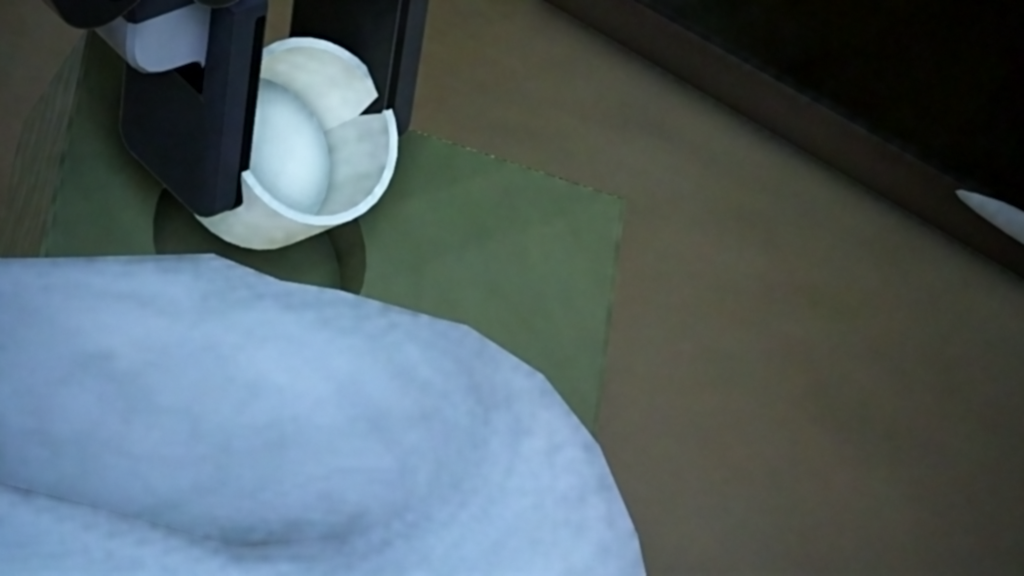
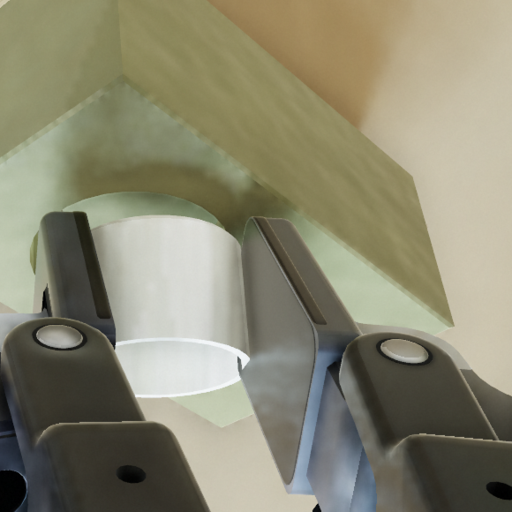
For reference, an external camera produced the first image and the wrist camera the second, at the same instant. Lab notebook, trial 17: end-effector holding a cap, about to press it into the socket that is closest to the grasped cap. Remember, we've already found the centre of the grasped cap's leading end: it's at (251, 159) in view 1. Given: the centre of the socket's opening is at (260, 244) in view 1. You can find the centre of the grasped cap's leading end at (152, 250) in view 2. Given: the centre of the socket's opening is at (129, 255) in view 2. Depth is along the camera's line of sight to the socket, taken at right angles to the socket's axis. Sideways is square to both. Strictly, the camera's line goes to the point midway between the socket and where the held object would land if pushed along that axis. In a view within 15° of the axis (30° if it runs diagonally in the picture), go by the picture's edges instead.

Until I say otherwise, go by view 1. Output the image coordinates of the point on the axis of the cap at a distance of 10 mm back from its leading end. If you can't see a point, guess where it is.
(284, 144)
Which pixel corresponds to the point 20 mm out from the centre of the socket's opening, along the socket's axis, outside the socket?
(310, 187)
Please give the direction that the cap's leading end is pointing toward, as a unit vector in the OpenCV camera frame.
[-0.52, 0.18, 0.83]
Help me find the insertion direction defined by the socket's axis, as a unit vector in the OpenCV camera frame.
[-0.40, 0.37, 0.84]
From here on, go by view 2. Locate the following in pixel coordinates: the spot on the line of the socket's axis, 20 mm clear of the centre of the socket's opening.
(136, 363)
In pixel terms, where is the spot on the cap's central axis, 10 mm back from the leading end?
(155, 313)
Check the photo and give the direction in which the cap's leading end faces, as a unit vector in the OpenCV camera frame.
[0.01, -0.88, 0.48]
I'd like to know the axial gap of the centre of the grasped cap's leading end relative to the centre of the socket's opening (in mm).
6.5
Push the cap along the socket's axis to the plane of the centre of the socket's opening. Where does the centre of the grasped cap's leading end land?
(149, 216)
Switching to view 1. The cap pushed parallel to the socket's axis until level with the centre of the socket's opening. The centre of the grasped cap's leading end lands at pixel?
(235, 178)
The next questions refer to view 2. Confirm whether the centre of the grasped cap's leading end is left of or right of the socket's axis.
Right
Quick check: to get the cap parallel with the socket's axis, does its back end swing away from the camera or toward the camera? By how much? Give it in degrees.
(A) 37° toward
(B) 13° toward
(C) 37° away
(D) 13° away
B
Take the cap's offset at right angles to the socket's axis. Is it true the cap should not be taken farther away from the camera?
No
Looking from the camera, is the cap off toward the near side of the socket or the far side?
Near side
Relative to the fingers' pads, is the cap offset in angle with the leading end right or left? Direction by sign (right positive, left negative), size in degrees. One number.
-1
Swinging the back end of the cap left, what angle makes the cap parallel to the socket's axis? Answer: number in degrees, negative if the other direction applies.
-1
